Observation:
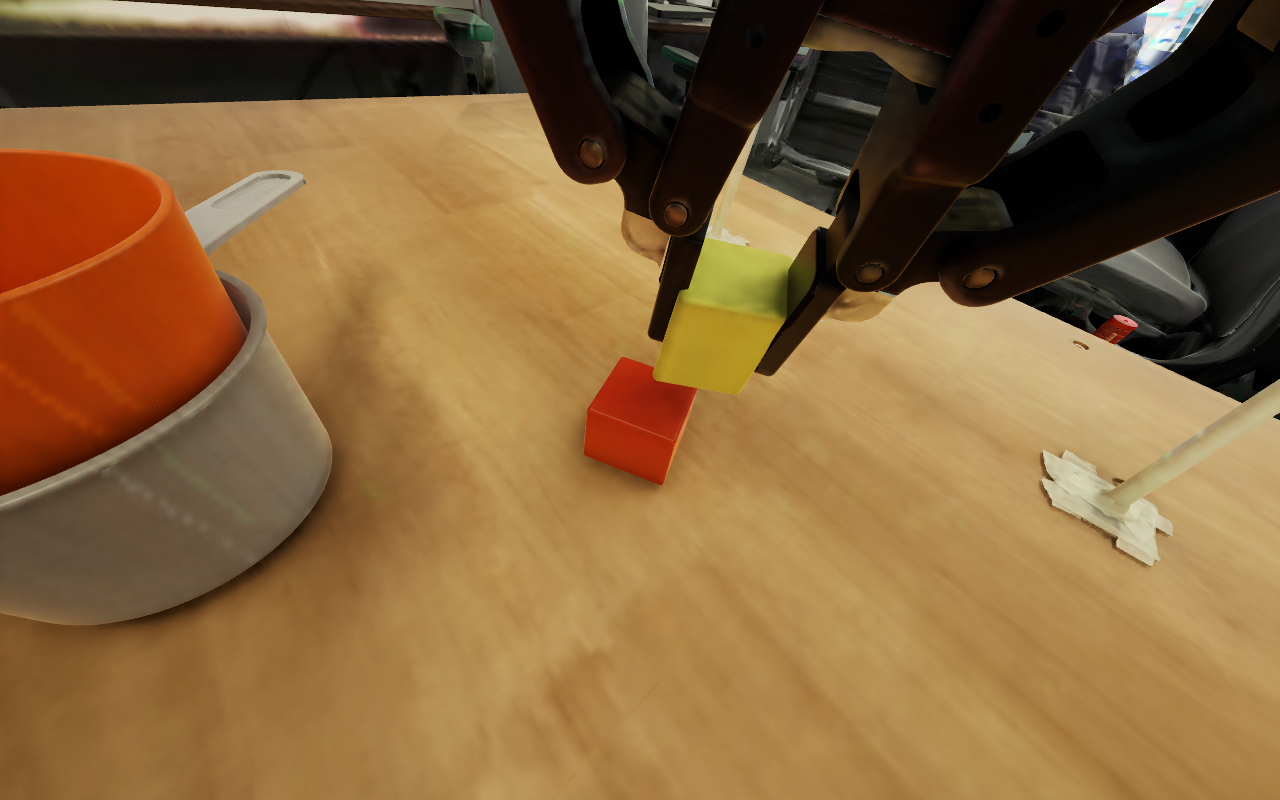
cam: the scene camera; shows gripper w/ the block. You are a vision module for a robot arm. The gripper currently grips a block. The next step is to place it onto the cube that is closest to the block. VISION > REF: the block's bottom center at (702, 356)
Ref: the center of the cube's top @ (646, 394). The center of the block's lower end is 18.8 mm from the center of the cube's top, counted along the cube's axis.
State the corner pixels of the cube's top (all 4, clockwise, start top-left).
(621, 354), (700, 380), (676, 442), (585, 409)
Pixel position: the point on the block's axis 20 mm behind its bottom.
(722, 313)
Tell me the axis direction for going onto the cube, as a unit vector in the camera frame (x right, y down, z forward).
[-0.12, 0.67, 0.73]
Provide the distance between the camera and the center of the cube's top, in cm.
14.5 cm
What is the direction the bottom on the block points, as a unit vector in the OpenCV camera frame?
[-0.17, 0.55, 0.82]
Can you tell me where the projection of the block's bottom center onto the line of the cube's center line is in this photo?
(654, 355)
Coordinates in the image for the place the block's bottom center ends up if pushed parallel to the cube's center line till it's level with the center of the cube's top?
(690, 395)
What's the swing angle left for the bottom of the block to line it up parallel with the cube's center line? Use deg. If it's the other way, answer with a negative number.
-5
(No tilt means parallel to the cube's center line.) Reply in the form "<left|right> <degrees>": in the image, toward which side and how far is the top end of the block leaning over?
right 5
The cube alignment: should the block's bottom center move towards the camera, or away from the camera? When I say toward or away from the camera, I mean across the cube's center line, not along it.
towards
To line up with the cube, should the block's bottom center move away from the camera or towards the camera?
towards
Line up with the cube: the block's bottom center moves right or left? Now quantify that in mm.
15.7 mm left
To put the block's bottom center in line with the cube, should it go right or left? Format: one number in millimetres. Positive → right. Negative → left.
-15.7
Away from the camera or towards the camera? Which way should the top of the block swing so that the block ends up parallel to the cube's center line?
away
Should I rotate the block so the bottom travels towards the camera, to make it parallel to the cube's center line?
yes
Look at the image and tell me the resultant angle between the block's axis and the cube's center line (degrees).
10
